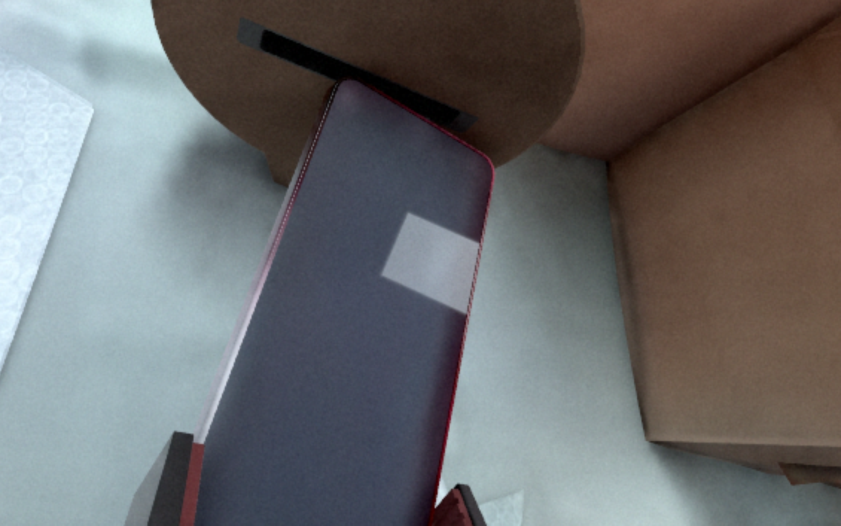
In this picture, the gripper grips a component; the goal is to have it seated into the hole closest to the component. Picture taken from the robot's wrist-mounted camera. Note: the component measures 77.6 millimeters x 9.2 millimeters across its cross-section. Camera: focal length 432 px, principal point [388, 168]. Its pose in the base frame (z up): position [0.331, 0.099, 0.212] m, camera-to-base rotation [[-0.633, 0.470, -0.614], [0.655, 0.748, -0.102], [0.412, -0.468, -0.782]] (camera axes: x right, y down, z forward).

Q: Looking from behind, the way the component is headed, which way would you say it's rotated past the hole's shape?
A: Clockwise.
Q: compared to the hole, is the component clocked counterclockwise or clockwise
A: clockwise
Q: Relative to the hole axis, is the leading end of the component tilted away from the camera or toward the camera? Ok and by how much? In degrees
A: Toward, 10°
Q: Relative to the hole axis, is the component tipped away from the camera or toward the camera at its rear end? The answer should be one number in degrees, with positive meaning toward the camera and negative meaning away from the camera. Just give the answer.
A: -10
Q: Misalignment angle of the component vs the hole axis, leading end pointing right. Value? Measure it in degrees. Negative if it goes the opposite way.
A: 7
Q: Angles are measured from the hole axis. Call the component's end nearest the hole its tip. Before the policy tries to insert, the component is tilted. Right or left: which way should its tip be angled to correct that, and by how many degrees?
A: Left, 7 degrees
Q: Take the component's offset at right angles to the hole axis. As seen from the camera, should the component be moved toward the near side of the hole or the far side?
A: near
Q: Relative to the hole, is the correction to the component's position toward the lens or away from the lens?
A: Toward the lens
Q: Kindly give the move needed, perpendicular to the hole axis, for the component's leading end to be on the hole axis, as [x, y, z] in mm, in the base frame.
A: [15.8, -21.5, 4.7]
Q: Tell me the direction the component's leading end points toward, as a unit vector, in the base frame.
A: [-0.82, -0.53, 0.21]
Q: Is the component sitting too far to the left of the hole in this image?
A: No
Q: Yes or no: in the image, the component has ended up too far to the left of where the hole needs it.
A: No
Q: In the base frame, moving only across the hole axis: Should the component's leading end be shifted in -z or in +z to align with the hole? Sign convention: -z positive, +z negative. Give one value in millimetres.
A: -5
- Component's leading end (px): [420, 121]
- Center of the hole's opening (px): [364, 81]
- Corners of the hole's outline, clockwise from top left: [263, 28], [461, 112], [448, 126], [258, 48]
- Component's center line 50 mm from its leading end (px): [387, 242]
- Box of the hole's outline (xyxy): [258, 28, 461, 126]
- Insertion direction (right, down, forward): [0.12, -0.82, 0.56]
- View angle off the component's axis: 60°
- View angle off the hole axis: 46°
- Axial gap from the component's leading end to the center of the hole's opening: 4 mm
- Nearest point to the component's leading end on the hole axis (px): [362, 89]
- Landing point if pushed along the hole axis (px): [421, 114]
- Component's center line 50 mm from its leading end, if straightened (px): [408, 237]
